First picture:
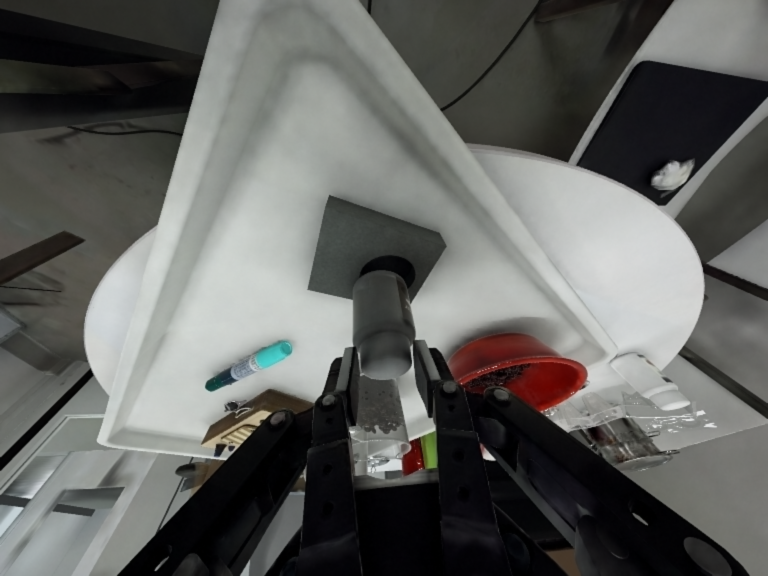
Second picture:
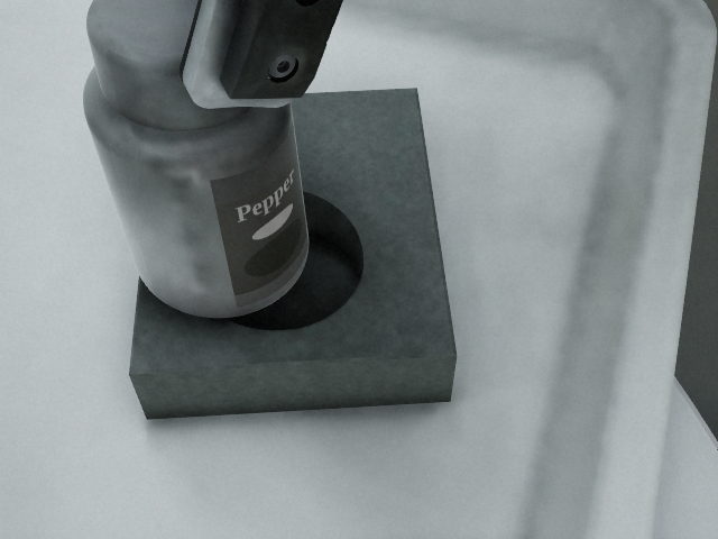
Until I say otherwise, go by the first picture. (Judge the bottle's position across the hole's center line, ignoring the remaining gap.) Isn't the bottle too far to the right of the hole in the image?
No

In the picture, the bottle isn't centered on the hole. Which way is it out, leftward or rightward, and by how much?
Leftward, 7.3 mm

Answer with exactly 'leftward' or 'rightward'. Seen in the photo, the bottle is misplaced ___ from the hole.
leftward

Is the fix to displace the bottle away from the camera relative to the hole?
No

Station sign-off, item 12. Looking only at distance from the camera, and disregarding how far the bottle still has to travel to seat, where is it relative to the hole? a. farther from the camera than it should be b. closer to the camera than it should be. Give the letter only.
a
